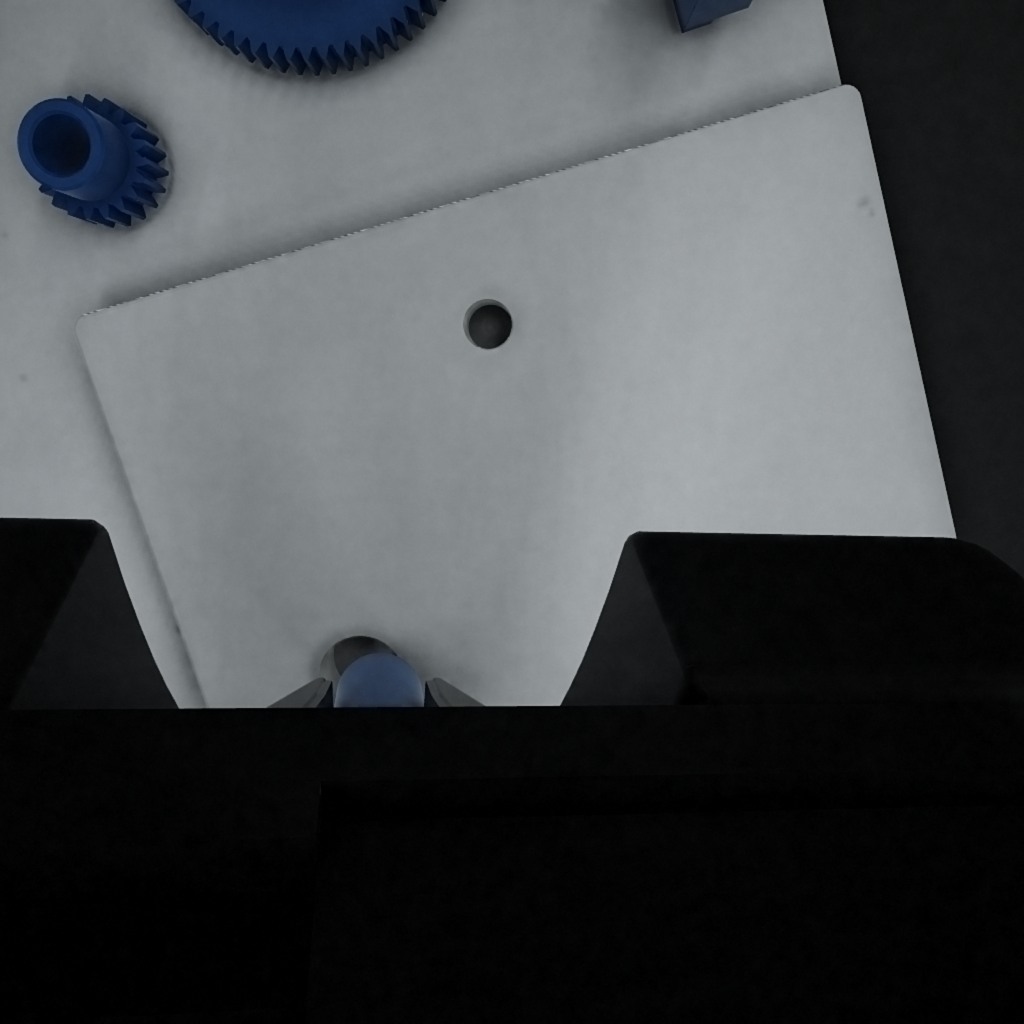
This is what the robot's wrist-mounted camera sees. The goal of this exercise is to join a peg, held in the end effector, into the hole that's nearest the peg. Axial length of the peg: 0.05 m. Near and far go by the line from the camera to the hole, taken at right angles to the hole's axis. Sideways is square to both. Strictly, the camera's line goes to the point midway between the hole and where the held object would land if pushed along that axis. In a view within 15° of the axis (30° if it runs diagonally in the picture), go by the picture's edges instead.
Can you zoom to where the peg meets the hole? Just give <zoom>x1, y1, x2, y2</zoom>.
<zoom>270, 520, 510, 760</zoom>
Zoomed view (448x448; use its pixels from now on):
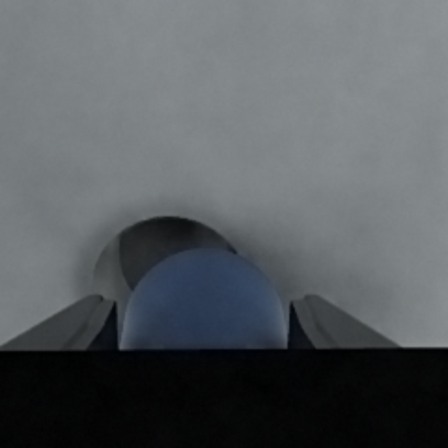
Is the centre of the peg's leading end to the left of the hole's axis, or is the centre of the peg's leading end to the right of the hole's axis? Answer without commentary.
right
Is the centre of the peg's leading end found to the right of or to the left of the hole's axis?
right
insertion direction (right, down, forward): [0.02, -0.16, 0.99]
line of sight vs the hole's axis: 21.8 degrees
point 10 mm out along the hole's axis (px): x=152, y=327
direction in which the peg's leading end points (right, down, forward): [-0.13, -0.07, 0.99]
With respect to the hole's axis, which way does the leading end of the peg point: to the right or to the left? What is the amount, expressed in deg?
left, 5.5 degrees
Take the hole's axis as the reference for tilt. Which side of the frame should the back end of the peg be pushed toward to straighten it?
Left
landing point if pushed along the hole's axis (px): x=217, y=296
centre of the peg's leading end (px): x=204, y=324
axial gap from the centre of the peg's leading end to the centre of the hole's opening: 8 mm
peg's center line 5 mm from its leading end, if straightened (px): x=196, y=342
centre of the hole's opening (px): x=170, y=293
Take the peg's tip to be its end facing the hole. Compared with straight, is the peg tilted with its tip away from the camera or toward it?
It's tilted with its tip away from the camera.
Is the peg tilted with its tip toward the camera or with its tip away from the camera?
It's tilted 8.3° with its tip away from the camera.
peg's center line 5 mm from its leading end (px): x=203, y=338
